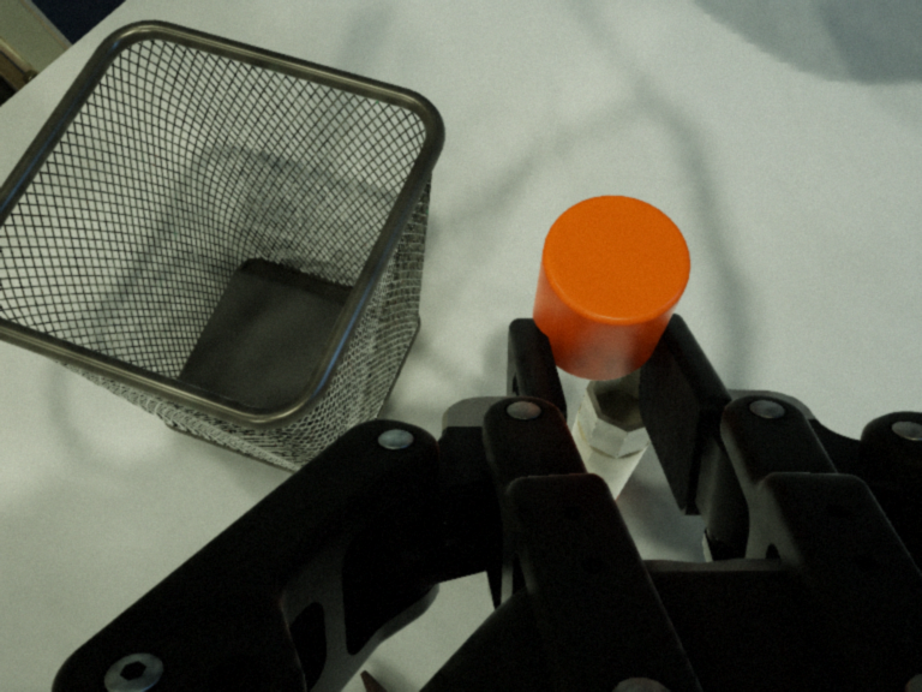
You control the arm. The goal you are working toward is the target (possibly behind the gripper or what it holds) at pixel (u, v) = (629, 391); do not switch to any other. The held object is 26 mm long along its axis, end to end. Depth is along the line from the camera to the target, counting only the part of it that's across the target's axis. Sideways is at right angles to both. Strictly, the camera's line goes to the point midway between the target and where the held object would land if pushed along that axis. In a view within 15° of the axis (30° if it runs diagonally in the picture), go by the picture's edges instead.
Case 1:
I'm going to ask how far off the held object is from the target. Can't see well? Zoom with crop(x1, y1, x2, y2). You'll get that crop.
crop(390, 240, 670, 520)
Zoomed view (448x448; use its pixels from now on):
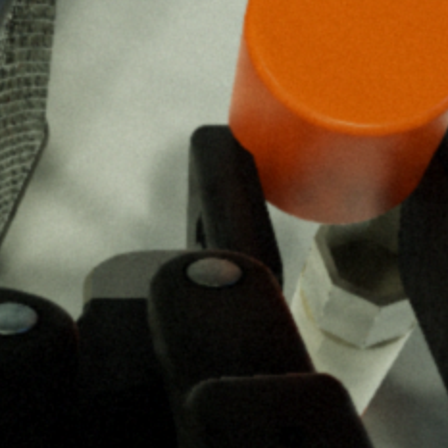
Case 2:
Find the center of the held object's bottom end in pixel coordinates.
[328, 132]
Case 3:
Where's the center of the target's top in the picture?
[382, 242]
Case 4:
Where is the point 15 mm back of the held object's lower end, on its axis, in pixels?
[347, 75]
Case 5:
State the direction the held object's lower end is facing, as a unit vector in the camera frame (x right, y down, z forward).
[0.01, 0.39, 0.92]
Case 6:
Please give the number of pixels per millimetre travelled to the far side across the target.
6.5
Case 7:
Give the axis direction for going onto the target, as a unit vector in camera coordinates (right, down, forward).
[0.04, 0.39, 0.92]
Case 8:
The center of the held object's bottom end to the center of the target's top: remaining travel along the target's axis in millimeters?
35.9 mm
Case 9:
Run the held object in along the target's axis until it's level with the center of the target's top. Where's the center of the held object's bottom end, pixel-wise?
[303, 236]
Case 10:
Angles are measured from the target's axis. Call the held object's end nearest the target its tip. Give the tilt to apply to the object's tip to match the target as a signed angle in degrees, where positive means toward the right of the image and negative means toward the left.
+2°
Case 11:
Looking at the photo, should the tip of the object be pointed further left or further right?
It should be pointed further right.
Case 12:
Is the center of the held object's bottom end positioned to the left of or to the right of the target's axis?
left
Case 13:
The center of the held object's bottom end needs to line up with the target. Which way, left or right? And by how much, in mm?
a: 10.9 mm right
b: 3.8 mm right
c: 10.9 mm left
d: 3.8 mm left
a
